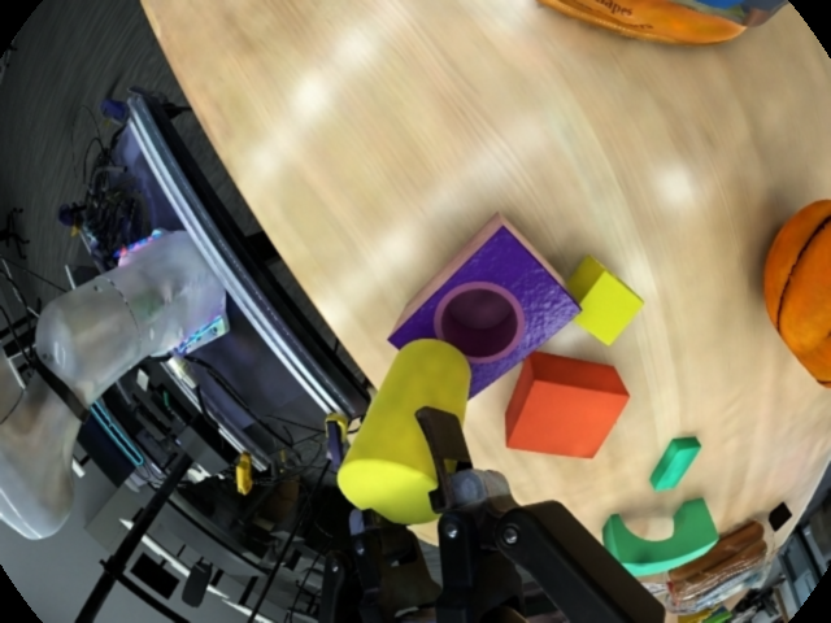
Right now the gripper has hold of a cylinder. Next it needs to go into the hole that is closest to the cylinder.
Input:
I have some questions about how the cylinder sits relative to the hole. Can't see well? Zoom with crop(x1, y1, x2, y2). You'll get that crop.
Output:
crop(300, 210, 620, 530)
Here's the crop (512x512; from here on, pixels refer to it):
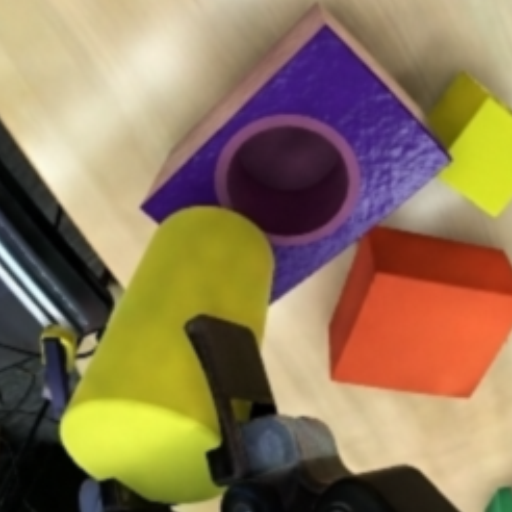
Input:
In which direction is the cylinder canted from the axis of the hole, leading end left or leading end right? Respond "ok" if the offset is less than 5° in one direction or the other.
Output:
ok
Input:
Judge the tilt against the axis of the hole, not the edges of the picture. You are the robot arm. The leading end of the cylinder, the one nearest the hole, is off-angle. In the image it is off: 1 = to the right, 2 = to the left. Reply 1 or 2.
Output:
1
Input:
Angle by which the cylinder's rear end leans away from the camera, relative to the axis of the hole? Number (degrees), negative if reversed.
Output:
1
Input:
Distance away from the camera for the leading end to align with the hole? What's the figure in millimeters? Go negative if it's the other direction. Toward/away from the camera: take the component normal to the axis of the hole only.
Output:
-19.5
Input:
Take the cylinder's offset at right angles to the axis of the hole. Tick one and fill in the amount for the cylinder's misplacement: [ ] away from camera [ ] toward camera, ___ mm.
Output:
Away from camera, 19.5 mm
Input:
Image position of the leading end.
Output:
(211, 258)
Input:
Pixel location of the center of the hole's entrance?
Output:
(287, 183)
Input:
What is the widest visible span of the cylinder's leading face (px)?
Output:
125 px
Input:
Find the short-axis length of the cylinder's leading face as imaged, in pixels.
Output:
99 px
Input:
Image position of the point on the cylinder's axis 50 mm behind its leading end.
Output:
(174, 374)
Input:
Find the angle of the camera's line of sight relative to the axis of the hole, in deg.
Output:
27°
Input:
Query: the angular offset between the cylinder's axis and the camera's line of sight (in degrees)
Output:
37°
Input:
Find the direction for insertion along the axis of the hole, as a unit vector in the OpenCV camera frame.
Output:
[0.18, -0.41, 0.89]
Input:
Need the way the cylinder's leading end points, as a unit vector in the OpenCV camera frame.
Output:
[0.22, -0.43, 0.88]
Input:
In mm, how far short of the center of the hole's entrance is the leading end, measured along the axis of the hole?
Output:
21.0 mm
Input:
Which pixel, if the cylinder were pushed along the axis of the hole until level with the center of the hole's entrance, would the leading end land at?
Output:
(220, 224)
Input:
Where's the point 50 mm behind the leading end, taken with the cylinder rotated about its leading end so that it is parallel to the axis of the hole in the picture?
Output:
(181, 373)
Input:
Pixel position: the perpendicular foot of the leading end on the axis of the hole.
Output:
(286, 215)
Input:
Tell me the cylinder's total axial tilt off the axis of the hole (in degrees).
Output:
2°
